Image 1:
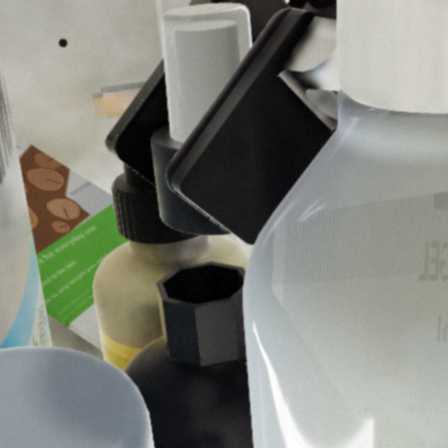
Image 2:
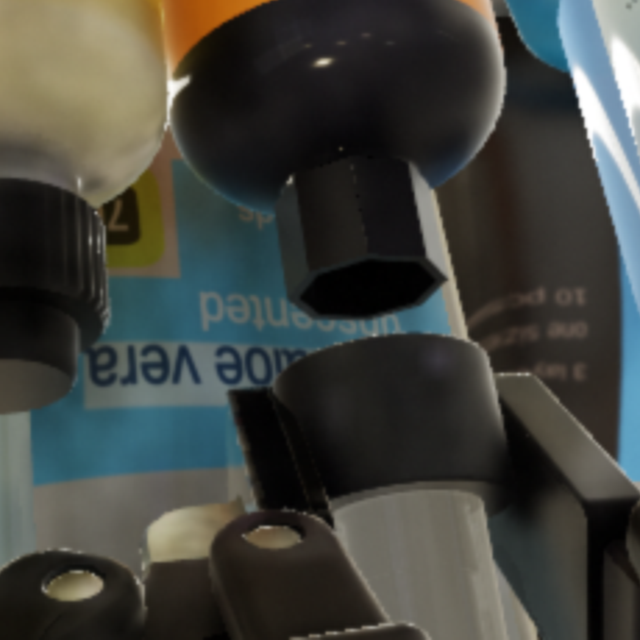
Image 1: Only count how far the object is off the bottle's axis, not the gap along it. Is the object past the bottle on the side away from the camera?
Yes
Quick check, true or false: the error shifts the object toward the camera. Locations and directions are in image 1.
False
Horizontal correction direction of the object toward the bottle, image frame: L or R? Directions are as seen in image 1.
L
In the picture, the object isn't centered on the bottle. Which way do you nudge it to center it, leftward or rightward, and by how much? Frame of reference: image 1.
Leftward, 5.0 mm
